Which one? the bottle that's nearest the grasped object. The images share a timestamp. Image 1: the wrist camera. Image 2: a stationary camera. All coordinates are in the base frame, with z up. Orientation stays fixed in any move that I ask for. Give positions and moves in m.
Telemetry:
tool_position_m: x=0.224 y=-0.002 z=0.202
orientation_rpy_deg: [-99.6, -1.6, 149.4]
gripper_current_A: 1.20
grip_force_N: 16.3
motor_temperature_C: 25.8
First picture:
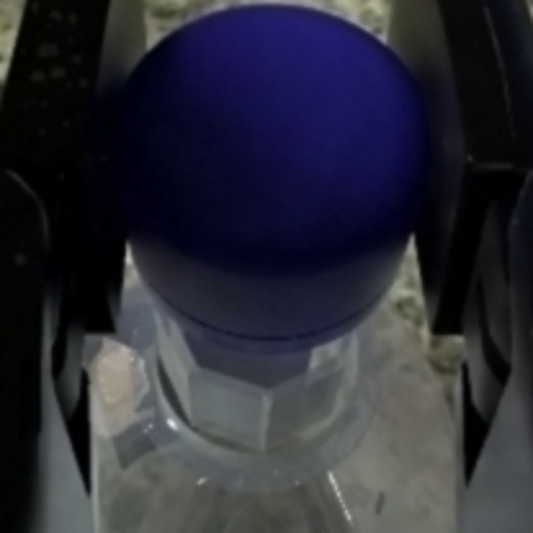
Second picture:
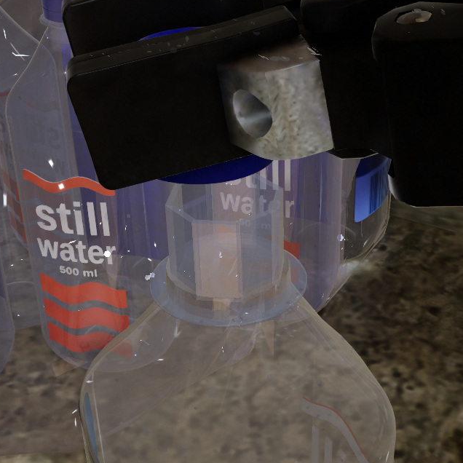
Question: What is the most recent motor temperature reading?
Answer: 25.8 C
